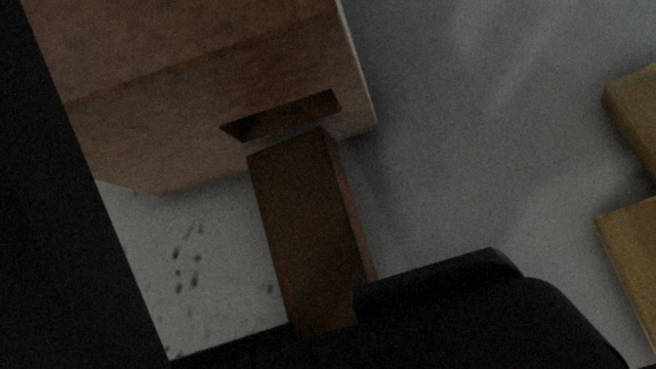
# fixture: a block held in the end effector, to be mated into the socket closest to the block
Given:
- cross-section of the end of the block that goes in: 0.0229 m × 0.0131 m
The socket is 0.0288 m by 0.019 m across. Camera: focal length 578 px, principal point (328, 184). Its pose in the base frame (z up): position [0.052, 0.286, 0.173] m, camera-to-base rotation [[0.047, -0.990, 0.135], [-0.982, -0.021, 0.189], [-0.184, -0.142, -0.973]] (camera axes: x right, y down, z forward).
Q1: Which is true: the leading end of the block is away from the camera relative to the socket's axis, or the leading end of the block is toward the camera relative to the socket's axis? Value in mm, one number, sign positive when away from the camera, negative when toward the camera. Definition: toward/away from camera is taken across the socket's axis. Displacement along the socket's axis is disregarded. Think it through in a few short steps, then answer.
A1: Leading end at (290, 146), socket at (283, 118)
Gap along the axis ≈ 3.8 mm
Pushed straight in, it lands at (287, 133)
Its miss has a component of 16.3 px away from the camera
Scale that way ≈ 1.16 px/mm
Offset = 16.3 / 1.16 = 14.1 mm
Answer: 14.1
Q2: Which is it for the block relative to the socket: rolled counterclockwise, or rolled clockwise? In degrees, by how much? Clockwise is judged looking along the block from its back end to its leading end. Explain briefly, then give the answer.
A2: Across its leading end, its midline runs from (254, 161) to (328, 131)
Matched to the socket, that would run from (252, 160) to (329, 133)
So it's rolled about 7° counterclockwise
Answer: Counterclockwise, 7°
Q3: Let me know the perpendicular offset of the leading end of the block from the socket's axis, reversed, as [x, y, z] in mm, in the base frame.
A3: [0.9, -2.6, 13.8]
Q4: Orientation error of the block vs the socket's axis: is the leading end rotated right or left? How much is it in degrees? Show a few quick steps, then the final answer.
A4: Leading end at (290, 146)
30 mm back along its center line: (321, 251)
If it were straight, that would be at (320, 253)
The difference has a component of 2.1 px right
At about 3.84 px/mm, that's 2.1 / 3.84 = 0.5 mm
Its back end leans asin(0.5 / 30) = 1° that way, so its leading end points left
Answer: Left, 1°
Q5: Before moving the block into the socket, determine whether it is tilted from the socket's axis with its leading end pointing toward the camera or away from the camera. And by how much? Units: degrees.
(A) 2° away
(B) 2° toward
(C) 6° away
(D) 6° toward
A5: C
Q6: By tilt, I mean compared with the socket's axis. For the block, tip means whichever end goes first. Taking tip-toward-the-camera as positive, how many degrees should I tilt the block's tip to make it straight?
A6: 6 degrees
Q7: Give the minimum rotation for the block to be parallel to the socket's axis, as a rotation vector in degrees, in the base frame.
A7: [2, -5, -2]
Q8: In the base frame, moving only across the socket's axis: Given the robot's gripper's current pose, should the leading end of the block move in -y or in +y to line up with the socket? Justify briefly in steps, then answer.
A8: Move right ≈ 0.2 mm, along [0.31, -0.93, -0.18]
Move away from the camera ≈ -14.1 mm, along [-0.06, 0.17, -0.98]
y: 0.2 × -0.93 + -14.1 × 0.17 = -2.6 mm
Answer: -y
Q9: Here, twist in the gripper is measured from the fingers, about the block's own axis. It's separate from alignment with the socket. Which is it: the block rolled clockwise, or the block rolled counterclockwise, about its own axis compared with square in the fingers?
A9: Counterclockwise
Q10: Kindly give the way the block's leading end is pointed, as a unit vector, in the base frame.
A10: [0.93, 0.35, -0.10]
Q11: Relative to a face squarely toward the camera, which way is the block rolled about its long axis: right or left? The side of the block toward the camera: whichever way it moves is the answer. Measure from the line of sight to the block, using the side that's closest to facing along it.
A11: Left
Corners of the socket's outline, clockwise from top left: (216, 126), (331, 88), (343, 110), (242, 143)
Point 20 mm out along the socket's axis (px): (304, 193)
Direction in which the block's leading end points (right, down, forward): [-0.28, -0.91, 0.29]
